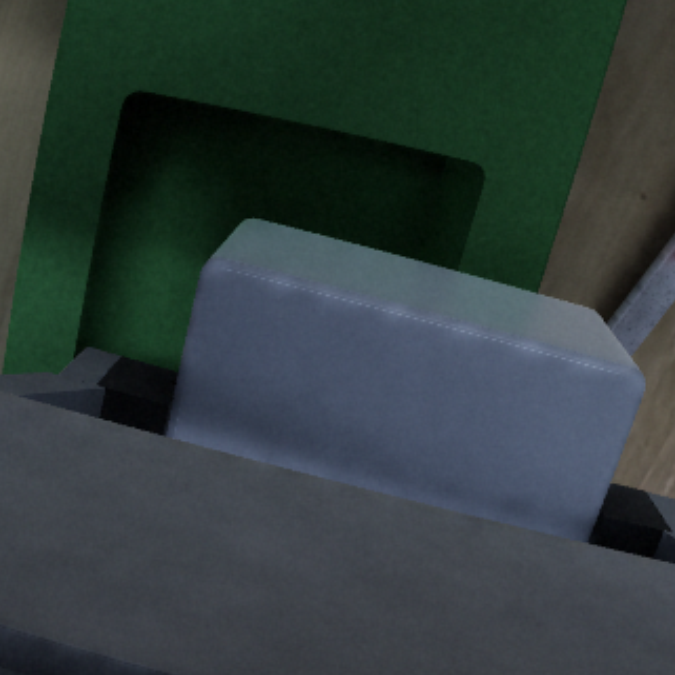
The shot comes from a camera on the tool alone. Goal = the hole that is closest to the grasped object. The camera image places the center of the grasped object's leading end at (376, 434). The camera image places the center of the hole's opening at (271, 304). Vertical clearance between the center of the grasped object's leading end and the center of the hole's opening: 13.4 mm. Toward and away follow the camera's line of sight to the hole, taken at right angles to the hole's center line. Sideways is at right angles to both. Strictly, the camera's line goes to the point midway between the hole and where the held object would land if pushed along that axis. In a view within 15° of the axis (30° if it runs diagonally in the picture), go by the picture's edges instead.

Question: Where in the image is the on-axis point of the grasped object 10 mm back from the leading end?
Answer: (375, 460)
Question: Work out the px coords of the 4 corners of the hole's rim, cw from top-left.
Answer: (125, 87), (489, 165), (392, 484), (59, 444)
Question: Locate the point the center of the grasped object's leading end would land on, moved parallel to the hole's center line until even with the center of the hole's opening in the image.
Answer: (354, 397)
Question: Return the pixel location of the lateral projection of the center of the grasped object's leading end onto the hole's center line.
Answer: (287, 337)
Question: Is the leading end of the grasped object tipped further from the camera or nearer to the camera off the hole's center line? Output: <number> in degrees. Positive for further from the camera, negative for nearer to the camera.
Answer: 13
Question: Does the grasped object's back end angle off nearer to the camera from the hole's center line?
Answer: yes
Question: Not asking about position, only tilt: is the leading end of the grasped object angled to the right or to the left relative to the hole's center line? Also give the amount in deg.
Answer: 12° right
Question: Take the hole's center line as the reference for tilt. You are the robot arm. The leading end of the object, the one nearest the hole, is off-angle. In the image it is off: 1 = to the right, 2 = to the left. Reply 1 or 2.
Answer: 1
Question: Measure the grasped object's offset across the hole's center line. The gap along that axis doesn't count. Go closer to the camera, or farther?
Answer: Closer.
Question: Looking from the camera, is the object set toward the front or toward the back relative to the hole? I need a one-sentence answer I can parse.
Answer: It is set toward the back.
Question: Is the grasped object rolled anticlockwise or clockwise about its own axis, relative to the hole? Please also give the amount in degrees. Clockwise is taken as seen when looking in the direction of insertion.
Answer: 0°
